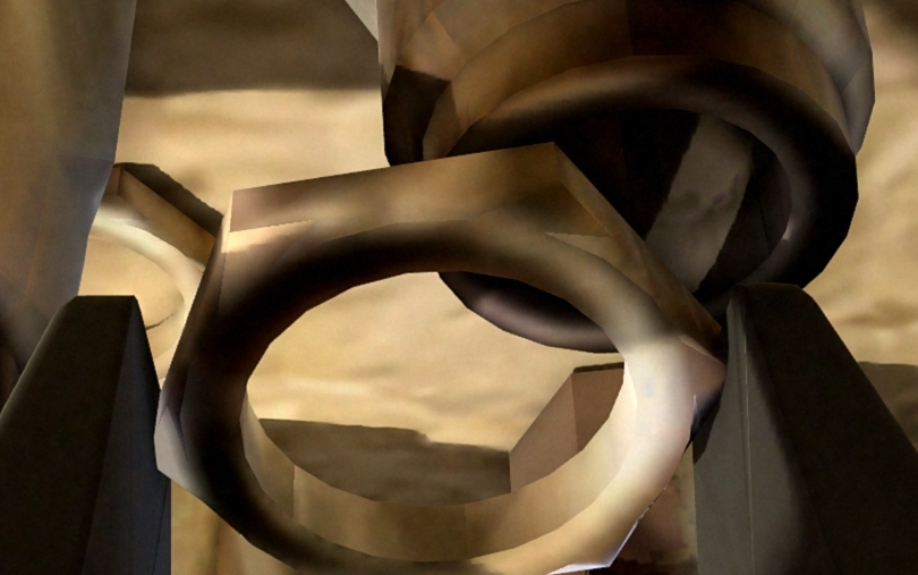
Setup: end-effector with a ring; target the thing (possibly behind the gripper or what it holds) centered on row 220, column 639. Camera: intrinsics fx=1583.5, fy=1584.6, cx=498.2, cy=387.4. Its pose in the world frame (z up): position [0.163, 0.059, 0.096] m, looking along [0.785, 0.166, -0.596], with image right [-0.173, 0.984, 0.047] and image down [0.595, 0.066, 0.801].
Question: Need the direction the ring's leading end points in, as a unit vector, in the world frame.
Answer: [0.20, 0.01, -0.98]
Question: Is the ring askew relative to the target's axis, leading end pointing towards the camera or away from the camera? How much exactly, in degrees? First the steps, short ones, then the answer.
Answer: If it were straight, the ring would be seen about 53° from end-on
It's seen about 41° from end-on
Its tail end leans 53 - 41 = 12° towards the camera, so its leading end points away from the camera
Final answer: 12° away
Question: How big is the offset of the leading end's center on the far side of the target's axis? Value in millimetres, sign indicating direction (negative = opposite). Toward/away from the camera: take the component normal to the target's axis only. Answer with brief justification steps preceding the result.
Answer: Leading end at [436, 373], target at [639, 220]
Gap along the axis ≈ 4.1 mm
Pushed straight on, it lands at [434, 310]
Its miss has a component of 72.9 px away from the camera
Scale that way ≈ 13.05 px/mm
Offset = 72.9 / 13.05 = 5.6 mm
Final answer: 5.6
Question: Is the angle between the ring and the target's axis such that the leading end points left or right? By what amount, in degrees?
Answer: 2° left
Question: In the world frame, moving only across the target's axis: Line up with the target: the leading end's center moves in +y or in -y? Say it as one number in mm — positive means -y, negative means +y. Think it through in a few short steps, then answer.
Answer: Move right ≈ 10.6 mm, along [-0.24, 0.97, 0.00]
Move away from the camera ≈ -5.6 mm, along [0.97, 0.24, 0.00]
y: 10.6 × 0.97 + -5.6 × 0.24 = 8.9 mm
Final answer: -8.9
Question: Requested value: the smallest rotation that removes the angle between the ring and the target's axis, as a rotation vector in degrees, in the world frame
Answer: [0, 12, 0]
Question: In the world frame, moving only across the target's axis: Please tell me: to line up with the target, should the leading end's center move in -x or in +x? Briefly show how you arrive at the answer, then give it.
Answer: Move right ≈ 10.6 mm, along [-0.24, 0.97, 0.00]
Move away from the camera ≈ -5.6 mm, along [0.97, 0.24, 0.00]
x: 10.6 × -0.24 + -5.6 × 0.97 = -8.0 mm
Final answer: -x
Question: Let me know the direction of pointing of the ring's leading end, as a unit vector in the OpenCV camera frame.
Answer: [-0.07, -0.67, 0.74]
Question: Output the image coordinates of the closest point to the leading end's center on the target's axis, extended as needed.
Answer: [648, 284]
